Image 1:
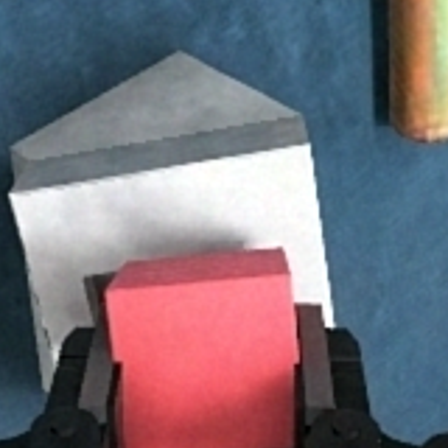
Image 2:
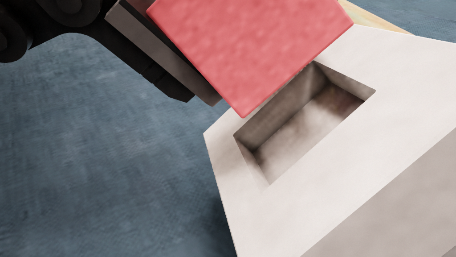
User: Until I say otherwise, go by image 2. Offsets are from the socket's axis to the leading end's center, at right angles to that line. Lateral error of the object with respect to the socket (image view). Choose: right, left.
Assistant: Right
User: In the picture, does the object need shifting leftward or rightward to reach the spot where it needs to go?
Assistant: It needs shifting leftward.
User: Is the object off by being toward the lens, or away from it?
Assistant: Away from the lens, 6 mm.
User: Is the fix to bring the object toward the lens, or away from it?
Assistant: Toward the lens, 6 mm.
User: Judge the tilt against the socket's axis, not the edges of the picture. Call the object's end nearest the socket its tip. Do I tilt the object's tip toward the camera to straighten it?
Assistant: No.
